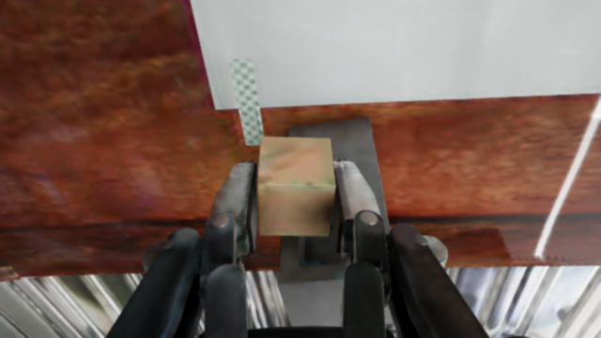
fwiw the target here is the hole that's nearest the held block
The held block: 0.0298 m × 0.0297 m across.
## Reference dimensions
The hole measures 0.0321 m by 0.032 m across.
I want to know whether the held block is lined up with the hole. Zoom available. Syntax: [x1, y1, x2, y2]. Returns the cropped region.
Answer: [140, 68, 410, 338]
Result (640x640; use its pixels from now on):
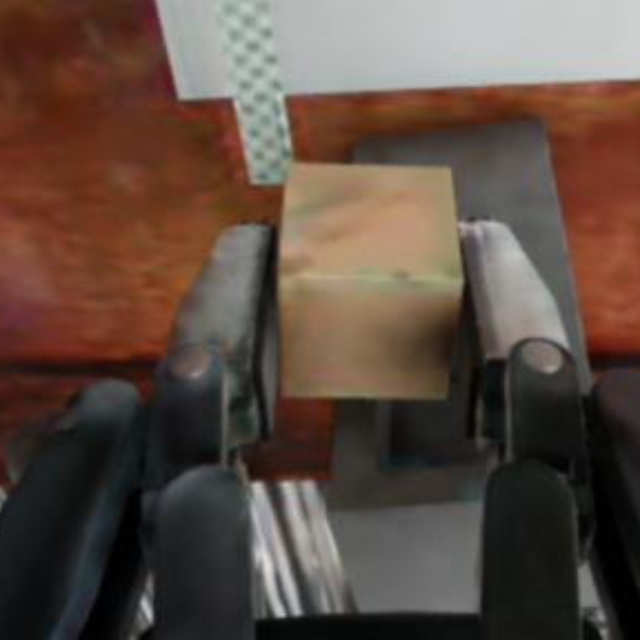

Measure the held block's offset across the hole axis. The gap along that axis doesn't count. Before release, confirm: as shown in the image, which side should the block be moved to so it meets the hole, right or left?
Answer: Right

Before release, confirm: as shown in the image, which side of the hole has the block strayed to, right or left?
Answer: Left

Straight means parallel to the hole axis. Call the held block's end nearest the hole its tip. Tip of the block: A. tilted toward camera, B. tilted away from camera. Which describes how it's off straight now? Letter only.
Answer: B

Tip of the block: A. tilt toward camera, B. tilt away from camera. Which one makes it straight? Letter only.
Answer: A

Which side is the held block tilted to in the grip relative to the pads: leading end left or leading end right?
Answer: Left

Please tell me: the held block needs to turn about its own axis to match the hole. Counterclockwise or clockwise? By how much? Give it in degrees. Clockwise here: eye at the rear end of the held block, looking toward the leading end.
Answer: Clockwise, 2 degrees

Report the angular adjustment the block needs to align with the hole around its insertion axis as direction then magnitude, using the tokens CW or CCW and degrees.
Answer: CW 2

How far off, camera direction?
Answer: 9.9 mm too far from the camera.

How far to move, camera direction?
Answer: 9.9 mm toward the camera.

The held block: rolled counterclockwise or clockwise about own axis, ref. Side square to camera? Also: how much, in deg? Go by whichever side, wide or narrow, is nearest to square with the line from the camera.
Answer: Counterclockwise, 3 degrees

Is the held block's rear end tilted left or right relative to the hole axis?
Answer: Right

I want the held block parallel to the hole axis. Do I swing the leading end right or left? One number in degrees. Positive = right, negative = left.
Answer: 12

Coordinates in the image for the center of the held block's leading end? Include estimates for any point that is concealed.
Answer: (362, 337)

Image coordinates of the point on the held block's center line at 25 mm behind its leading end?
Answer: (368, 238)

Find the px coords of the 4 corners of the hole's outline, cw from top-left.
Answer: (379, 339), (537, 323), (556, 457), (374, 471)

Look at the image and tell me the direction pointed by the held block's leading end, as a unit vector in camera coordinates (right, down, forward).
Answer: [-0.05, 0.74, 0.67]

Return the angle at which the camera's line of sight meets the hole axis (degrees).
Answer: 40 degrees

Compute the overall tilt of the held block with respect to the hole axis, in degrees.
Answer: 12 degrees
